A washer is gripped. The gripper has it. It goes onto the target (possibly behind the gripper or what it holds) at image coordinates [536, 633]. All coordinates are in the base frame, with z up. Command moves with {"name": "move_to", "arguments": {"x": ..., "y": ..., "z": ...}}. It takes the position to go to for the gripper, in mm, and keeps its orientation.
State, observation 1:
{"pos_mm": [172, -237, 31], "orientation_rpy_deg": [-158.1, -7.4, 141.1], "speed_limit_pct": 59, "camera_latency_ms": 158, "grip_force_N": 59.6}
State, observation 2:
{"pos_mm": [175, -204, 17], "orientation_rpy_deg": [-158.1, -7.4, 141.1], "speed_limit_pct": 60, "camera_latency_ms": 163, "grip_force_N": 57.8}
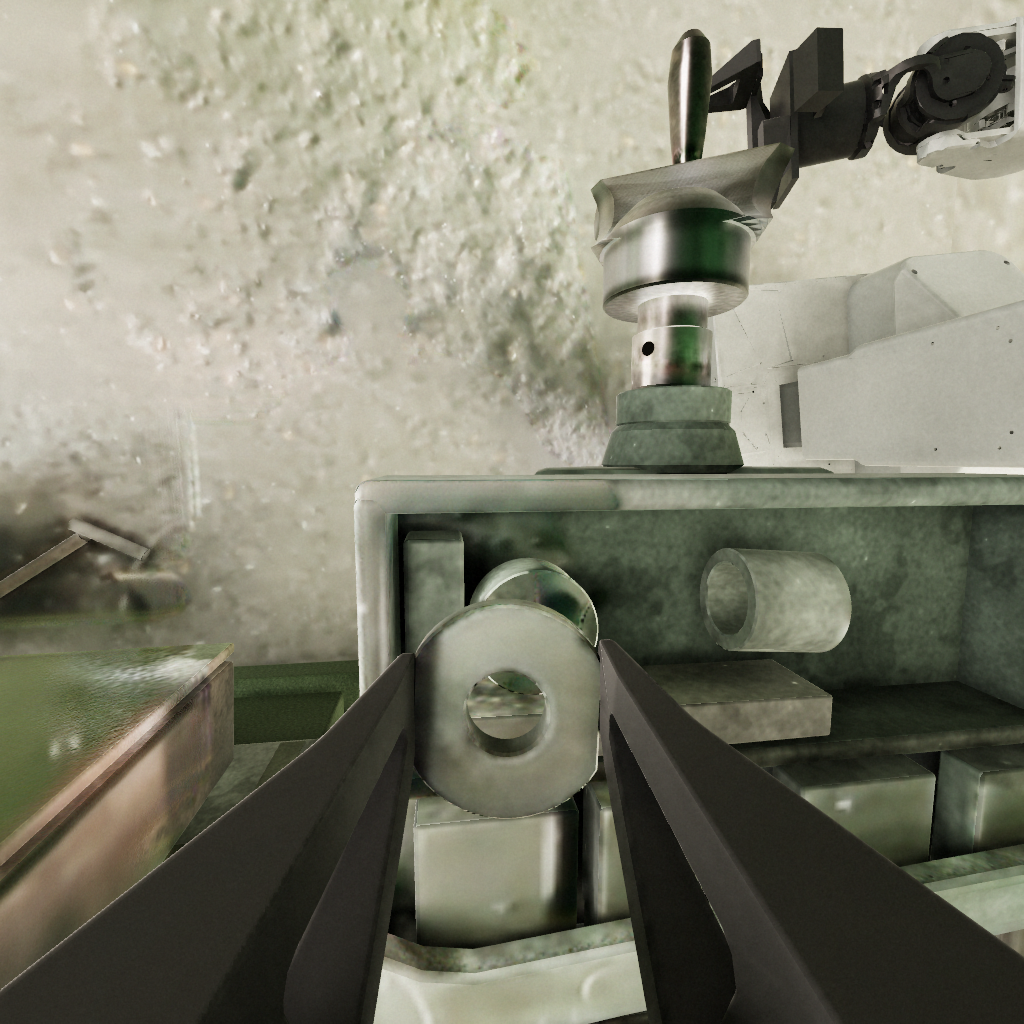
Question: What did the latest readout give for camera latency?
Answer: 163 ms

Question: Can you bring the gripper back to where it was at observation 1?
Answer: {"name": "move_to", "arguments": {"x": 172, "y": -237, "z": 31}}
